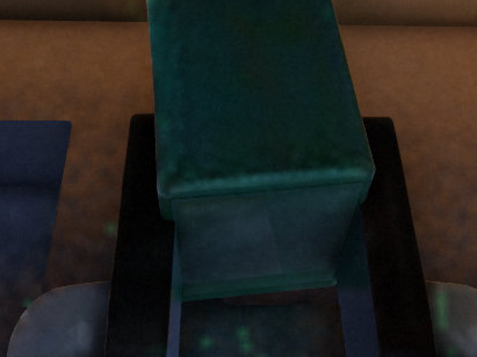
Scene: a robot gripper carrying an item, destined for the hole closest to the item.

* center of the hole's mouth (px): (295, 203)
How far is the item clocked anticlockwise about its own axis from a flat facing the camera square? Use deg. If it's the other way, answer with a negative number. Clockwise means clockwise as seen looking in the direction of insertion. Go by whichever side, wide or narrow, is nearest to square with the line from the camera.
9
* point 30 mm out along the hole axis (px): (313, 95)
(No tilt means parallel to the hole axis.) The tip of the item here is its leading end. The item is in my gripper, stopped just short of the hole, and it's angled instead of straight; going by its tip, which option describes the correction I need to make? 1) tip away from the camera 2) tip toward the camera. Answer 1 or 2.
2
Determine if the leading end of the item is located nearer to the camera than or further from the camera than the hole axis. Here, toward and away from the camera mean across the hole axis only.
nearer
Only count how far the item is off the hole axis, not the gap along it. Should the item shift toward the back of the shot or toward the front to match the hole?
Toward the back
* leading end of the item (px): (242, 192)
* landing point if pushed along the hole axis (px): (241, 209)
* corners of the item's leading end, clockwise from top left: (162, 110), (299, 99), (337, 288), (174, 306)
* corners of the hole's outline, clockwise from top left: (220, 121), (355, 122), (386, 303), (221, 305)
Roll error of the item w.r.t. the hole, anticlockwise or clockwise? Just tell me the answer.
anticlockwise
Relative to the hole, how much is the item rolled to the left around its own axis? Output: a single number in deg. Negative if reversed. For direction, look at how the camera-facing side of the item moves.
-5
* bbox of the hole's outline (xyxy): [220, 121, 386, 305]
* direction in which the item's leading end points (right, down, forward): [-0.04, 0.57, 0.82]
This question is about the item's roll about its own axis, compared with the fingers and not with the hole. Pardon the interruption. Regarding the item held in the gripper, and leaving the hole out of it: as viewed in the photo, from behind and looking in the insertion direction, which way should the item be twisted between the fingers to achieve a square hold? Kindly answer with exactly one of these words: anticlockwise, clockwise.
clockwise
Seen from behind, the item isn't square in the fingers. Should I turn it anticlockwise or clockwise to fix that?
clockwise
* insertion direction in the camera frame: [-0.05, 0.65, 0.76]
